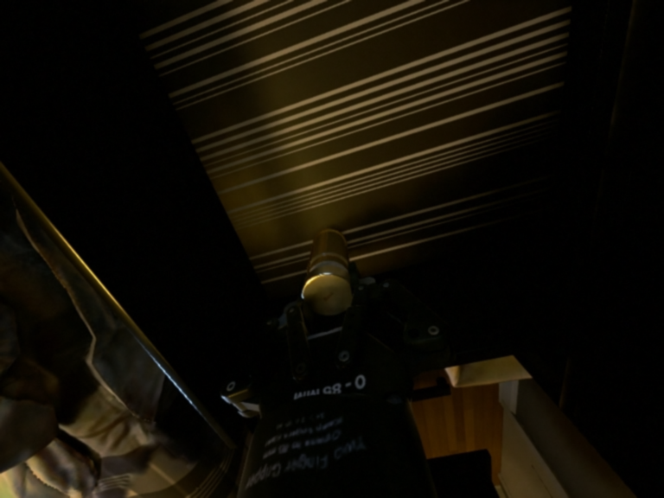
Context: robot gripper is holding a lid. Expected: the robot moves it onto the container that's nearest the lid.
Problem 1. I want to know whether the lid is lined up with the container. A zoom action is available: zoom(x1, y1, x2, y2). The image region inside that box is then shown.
zoom(280, 220, 390, 330)
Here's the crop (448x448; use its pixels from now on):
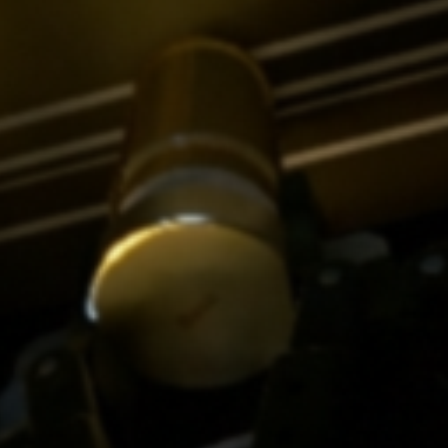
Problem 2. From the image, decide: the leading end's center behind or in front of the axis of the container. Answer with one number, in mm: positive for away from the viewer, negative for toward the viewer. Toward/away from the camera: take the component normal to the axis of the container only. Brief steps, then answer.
Leading end at [198, 270], container at [199, 217]
Gap along the axis ≈ 23.2 mm
Pushed straight on, it lands at [199, 216]
Its miss has a component of 1.9 px toward the viewer
Scale that way ≈ 3.64 px/mm
Offset = 1.9 / 3.64 = 0.5 mm
Final answer: -0.5
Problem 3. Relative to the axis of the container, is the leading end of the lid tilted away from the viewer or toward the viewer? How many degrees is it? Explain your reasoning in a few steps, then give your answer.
Leading end at [198, 270]
10 mm back along its center line: [197, 299]
If it were straight, that would be at [197, 297]
The difference has a component of 2.7 px away from the viewer
At about 4.04 px/mm, that's 2.7 / 4.04 = 0.7 mm
Its tail end leans asin(0.7 / 10) = 4° that way, so its leading end points toward the viewer
Final answer: toward, 4°
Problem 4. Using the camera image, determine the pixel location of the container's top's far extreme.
[197, 291]
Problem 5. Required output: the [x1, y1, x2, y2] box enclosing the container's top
[111, 139, 286, 290]
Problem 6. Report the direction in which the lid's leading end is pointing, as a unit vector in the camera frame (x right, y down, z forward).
[0.00, -0.47, 0.88]
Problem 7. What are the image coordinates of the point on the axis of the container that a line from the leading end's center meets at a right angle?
[197, 272]
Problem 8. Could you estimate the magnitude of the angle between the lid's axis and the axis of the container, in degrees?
4°
